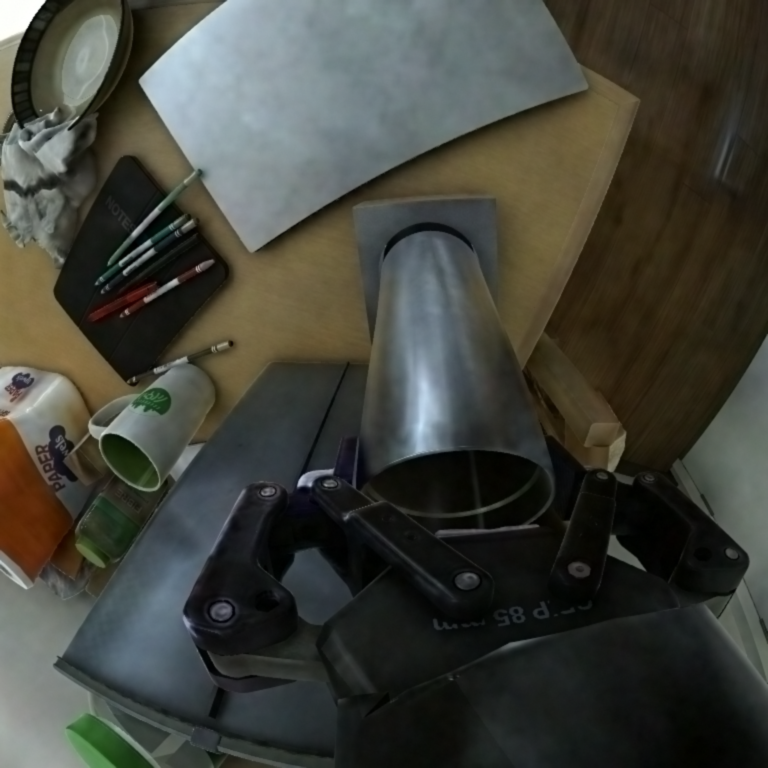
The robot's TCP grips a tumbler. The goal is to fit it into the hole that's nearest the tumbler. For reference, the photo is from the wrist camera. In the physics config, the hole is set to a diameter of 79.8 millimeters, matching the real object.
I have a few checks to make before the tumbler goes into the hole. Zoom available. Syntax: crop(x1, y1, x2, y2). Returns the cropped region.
crop(180, 190, 650, 660)
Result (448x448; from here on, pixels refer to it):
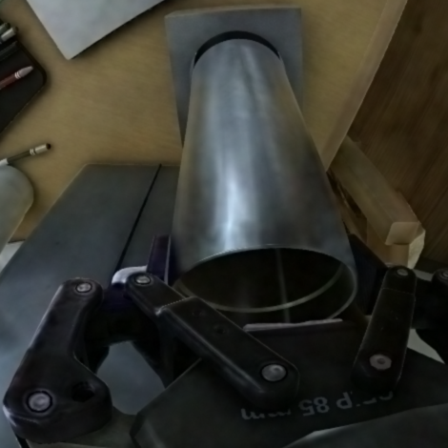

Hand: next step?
Swing the tumbler's tail end 3° to the left and 12° nearer to the camera, pivoting on its leading end. Then slide it straight in.
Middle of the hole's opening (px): [237, 78]
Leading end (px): [238, 81]
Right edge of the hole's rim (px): [286, 78]
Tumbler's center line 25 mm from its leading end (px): [240, 96]
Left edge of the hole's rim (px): [189, 79]
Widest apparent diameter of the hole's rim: 97 px
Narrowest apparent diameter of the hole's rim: 91 px
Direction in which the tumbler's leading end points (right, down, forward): [0.04, -0.69, 0.72]

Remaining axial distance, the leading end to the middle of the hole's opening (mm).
Hard to tell from this far: roughly 1 to 32 mm. A closer look would help.
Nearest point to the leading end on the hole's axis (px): [237, 81]
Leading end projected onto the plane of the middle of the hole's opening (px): [238, 78]
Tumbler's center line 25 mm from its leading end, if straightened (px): [239, 90]
